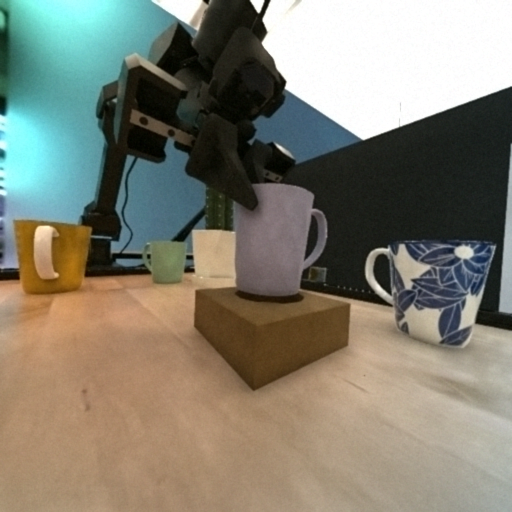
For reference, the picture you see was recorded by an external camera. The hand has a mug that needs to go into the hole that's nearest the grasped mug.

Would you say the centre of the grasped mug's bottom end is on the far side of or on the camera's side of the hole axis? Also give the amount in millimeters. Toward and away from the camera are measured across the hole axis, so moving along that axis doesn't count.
Hard to tell from this view: somewhere between 2.0 mm to the camera's side and 19.0 mm to the far side. I'd look again from closer, or from another side.
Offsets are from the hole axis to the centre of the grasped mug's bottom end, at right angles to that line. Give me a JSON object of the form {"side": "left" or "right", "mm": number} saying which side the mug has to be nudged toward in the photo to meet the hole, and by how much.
{"side": "right", "mm": 3.0}
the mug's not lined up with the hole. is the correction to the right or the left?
to the right
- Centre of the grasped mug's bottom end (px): (266, 288)
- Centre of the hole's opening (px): (269, 294)
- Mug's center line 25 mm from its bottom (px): (268, 265)
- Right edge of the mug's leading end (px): (297, 290)
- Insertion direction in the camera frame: [-0.05, 1.00, 0.02]
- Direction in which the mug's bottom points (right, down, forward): [-0.07, 1.00, 0.03]
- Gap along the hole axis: 5.2 mm
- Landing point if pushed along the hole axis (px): (266, 292)
